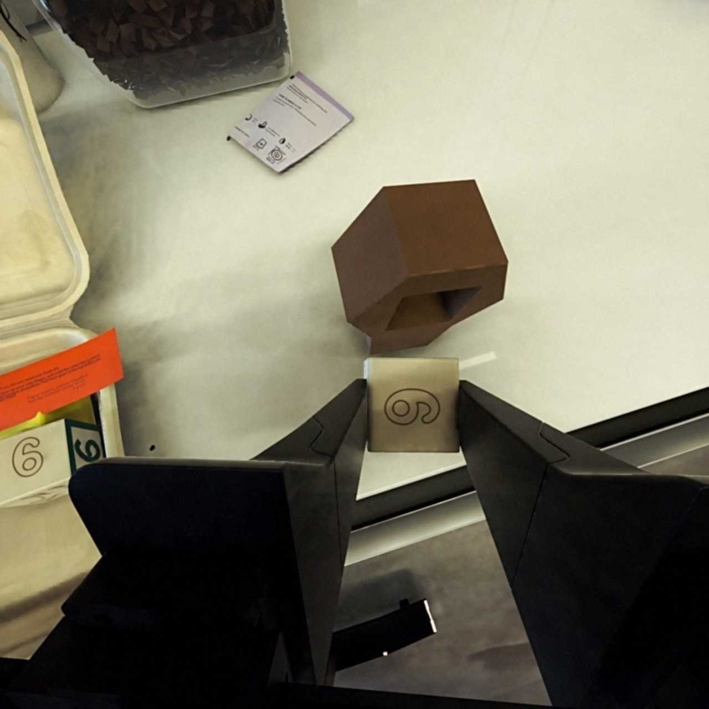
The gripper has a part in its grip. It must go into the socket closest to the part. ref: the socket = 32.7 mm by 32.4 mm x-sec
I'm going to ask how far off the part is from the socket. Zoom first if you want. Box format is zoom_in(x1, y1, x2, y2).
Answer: zoom_in(170, 230, 520, 580)
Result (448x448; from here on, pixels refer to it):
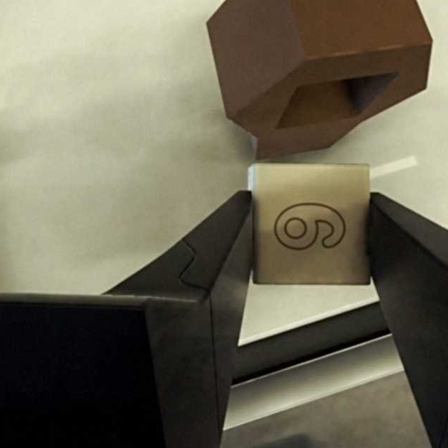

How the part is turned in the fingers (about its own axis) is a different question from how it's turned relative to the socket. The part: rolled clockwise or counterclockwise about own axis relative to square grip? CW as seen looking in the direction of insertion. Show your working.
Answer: Across its leading end, its midline runs from (250, 165) to (352, 166)
Square in the fingers, that would run from (250, 165) to (354, 166)
So it's rolled about 5° clockwise
So: clockwise

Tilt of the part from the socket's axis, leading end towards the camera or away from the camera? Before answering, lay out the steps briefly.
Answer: If it were straight, the part would be seen about 77° from end-on
It's seen about 87° from end-on
Its tail end leans 87 - 77 = 10° away from the camera, so its leading end points towards the camera
So: towards

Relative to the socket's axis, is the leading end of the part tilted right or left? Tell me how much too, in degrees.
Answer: 15° right

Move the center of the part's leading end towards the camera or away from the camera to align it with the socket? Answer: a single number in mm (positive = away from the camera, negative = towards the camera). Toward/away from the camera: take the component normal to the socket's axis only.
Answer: 12.1

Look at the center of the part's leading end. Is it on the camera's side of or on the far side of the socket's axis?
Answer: camera's side

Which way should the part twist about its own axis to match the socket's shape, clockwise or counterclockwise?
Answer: clockwise

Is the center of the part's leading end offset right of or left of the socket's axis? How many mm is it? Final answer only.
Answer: 13.9 mm left

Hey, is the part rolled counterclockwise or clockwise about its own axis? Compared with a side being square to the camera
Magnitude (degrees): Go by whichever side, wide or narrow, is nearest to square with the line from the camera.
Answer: 10° clockwise
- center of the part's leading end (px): (301, 166)
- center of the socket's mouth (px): (331, 103)
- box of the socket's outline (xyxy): [274, 71, 401, 130]
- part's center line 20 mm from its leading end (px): (301, 236)
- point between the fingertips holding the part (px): (298, 208)
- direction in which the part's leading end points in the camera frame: [0.01, -1.00, 0.07]
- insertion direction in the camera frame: [-0.20, -0.94, 0.28]
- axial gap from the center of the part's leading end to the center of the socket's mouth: 20.5 mm
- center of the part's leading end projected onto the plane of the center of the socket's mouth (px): (284, 103)
